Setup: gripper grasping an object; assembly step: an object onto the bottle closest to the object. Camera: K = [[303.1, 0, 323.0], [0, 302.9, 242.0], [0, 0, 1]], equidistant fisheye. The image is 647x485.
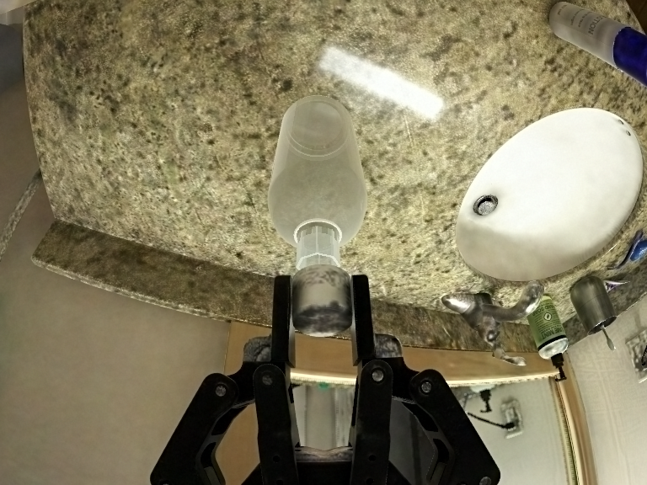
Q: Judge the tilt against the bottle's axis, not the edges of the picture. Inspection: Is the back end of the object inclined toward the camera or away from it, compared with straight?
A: The back end is inclined 4° toward the camera.

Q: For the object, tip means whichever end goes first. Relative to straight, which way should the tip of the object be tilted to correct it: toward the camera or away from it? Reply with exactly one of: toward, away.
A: toward

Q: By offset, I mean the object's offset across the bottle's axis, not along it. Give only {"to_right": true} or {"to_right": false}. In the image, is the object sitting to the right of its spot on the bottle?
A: {"to_right": true}

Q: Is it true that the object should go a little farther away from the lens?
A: Yes

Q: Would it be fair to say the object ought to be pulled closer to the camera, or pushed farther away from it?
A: pushed
